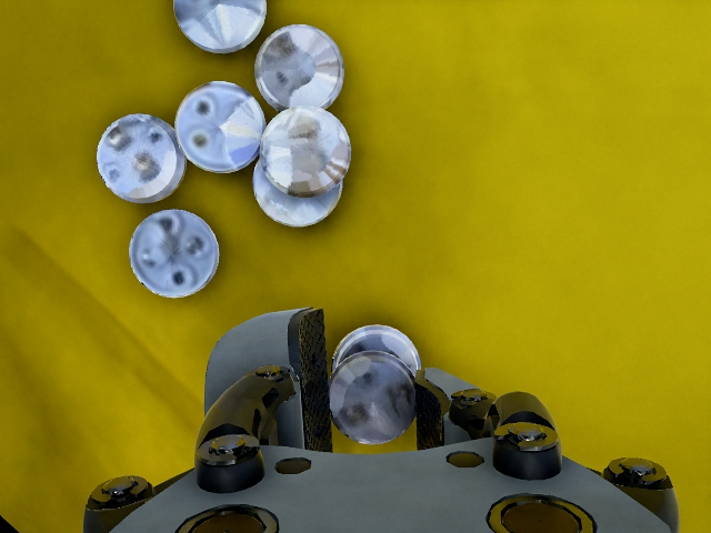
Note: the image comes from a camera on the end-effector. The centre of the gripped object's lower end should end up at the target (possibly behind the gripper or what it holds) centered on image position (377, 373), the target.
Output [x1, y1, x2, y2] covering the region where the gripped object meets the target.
[280, 270, 500, 490]
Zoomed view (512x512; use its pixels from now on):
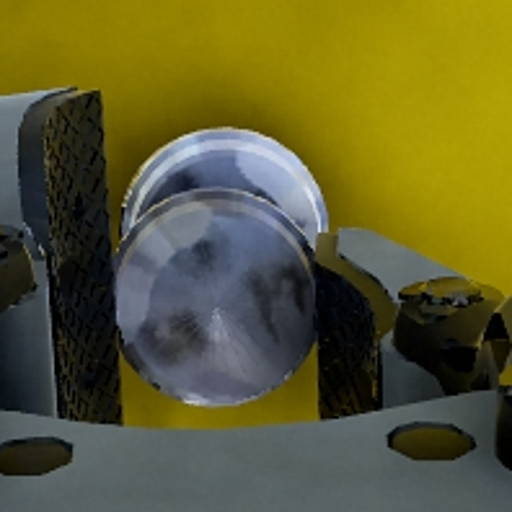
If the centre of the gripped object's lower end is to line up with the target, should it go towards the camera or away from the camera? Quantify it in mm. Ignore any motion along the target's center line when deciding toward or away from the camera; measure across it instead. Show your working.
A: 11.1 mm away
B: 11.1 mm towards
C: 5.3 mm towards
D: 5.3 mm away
Leading end at [214, 293], target at [226, 241]
Gap along the axis ≈ 3.7 mm
Pushed straight on, it lands at [214, 284]
Its miss has a component of 42.0 px away from the camera
Scale that way ≈ 7.94 px/mm
Offset = 42.0 / 7.94 = 5.3 mm
Final answer: C
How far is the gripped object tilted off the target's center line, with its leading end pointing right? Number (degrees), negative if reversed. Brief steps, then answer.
Leading end at [214, 293]
10 mm back along its center line: [215, 314]
If it were straight, that would be at [216, 319]
The difference has a component of 0.1 px left
At about 8.76 px/mm, that's 0.1 / 8.76 = 0.0 mm
Its back end leans asin(0.0 / 10) = 0° that way
Final answer: 0
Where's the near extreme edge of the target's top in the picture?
[218, 147]
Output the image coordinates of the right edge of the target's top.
[321, 233]
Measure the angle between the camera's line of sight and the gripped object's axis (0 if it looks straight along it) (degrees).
14°
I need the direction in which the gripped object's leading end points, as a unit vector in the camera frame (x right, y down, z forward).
[0.01, -0.04, 1.00]
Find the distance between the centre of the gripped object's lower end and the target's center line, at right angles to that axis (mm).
5.6 mm
